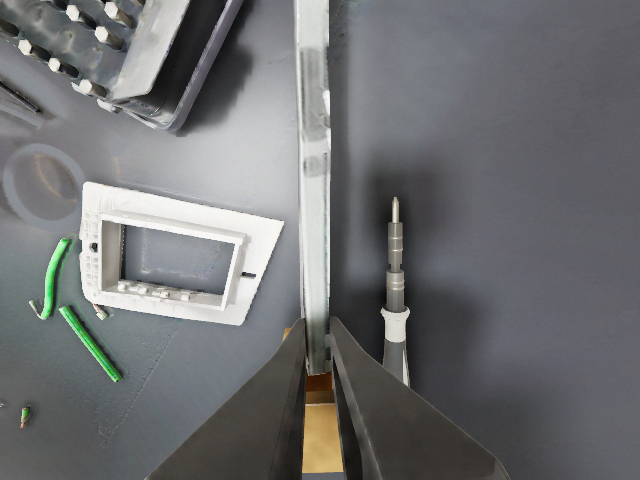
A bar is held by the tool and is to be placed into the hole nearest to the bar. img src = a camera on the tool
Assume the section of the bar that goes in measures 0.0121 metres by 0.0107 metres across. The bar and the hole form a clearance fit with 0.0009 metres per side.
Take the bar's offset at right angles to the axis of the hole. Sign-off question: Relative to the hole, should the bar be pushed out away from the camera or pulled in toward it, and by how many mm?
In toward the camera, 4.3 mm
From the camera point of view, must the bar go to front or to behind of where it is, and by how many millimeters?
To front, 4.3 mm
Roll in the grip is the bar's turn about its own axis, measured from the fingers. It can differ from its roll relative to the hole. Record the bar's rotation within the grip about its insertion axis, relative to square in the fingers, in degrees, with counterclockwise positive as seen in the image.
+10°
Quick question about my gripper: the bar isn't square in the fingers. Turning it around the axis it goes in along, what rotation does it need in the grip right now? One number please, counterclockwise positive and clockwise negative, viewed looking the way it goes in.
-10°
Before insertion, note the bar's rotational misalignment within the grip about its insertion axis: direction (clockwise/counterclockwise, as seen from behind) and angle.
Counterclockwise, 10°
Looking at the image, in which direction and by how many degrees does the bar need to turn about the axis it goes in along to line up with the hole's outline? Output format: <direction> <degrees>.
clockwise 12
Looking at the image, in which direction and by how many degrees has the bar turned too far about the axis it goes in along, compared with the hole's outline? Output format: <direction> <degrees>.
counterclockwise 12
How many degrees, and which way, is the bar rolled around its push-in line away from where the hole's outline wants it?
12° counterclockwise.
